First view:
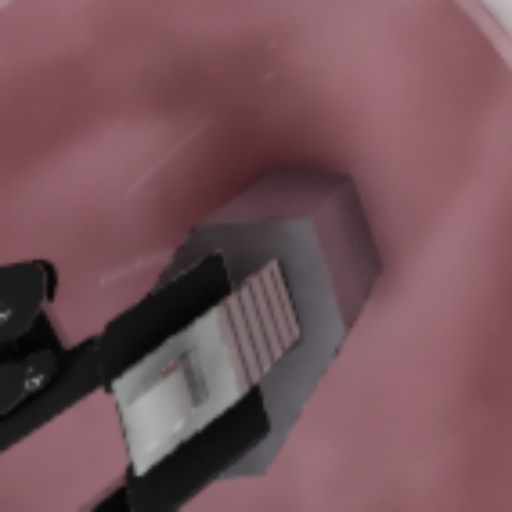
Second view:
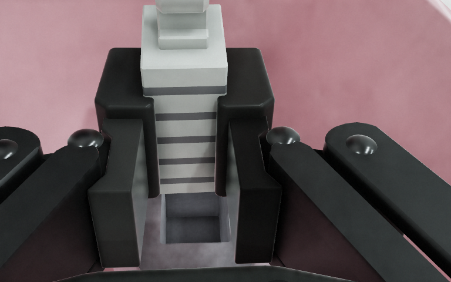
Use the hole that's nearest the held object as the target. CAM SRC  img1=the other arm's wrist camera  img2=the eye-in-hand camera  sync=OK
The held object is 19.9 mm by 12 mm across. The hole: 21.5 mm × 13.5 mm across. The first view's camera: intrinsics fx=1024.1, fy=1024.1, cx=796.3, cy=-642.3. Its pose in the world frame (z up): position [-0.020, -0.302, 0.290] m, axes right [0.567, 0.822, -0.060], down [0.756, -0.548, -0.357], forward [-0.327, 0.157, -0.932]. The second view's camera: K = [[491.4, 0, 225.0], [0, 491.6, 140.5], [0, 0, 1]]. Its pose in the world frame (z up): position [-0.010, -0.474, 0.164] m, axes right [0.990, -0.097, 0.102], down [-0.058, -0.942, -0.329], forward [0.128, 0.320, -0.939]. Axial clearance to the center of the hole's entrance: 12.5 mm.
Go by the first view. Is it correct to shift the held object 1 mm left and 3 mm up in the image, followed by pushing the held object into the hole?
Not yet. That move goes the wrong way. Tilt the held object's rear end 4° right, pivoting on its leading end. Shift the held object 1 mm left and 3 mm down in the image. Then guide it straight in.
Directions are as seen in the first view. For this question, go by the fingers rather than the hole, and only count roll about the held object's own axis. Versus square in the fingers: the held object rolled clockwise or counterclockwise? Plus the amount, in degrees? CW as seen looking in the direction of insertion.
1° counterclockwise
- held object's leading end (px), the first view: [227, 340]
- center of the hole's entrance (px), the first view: [228, 344]
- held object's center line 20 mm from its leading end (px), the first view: [192, 374]
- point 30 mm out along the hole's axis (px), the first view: [193, 389]
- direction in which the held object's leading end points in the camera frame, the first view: [-0.20, 0.53, 0.83]
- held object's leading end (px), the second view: [186, 149]
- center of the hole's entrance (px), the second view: [194, 197]
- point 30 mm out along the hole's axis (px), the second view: [196, 88]
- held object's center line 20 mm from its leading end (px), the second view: [184, 73]
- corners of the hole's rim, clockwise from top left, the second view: [162, 157], [224, 156], [230, 242], [159, 243]
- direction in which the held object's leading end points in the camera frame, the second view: [-0.05, 0.61, 0.79]
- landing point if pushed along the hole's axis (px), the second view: [186, 188]
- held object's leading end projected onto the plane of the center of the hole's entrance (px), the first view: [239, 324]
